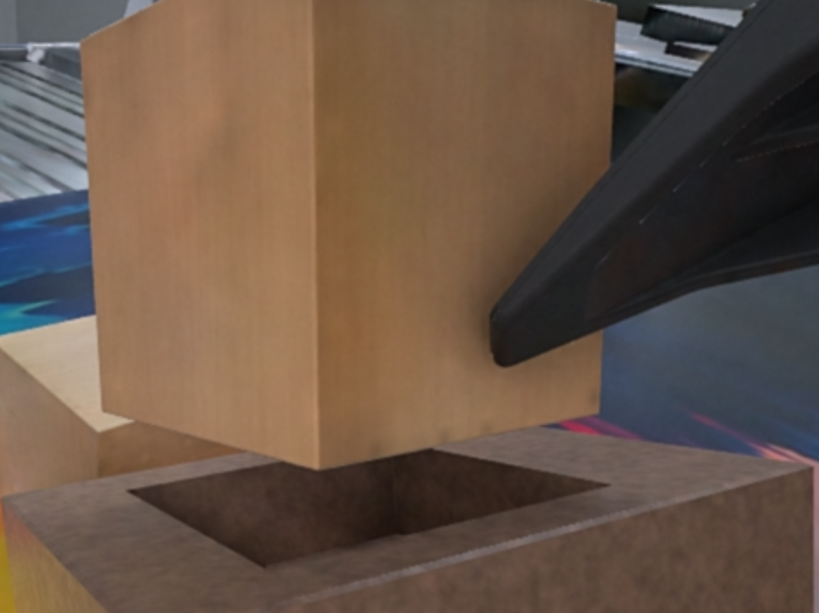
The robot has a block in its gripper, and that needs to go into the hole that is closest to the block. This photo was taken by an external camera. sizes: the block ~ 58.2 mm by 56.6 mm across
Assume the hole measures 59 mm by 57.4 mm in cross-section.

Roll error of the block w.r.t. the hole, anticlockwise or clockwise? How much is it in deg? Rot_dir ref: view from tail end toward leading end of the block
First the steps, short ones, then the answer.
Across its leading end, its midline runs from (189, 436) to (458, 395)
Matched to the hole, that would run from (174, 431) to (477, 398)
So it's rolled about 10° anticlockwise
Answer: anticlockwise, 10°
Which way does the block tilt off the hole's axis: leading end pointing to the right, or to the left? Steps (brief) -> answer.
Leading end at (339, 413)
50 mm back along its center line: (336, 90)
If it were straight, that would be at (312, 93)
The difference has a component of 23.3 px to the right
At about 6.56 px/mm, that's 23.3 / 6.56 = 3.6 mm
Its tail end leans asin(3.6 / 50) = 4° that way, so its leading end points to the left
Answer: left
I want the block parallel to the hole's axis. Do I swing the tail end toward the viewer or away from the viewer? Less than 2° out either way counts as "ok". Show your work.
Leading end at (339, 413)
50 mm back along its center line: (336, 90)
If it were straight, that would be at (312, 93)
The difference has a component of 1.8 px toward the viewer
At about 1.42 px/mm, that's 1.8 / 1.42 = 1.3 mm
Its tail end leans asin(1.3 / 50) = 1° that way, so its leading end points away from the viewer
Answer: ok
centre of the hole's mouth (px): (345, 487)
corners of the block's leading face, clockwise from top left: (100, 412), (351, 380), (600, 414), (317, 472)
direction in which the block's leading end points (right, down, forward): [0.02, 0.98, 0.18]
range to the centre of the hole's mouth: 14.5 cm
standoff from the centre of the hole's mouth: 12.4 mm
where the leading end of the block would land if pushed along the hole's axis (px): (345, 487)
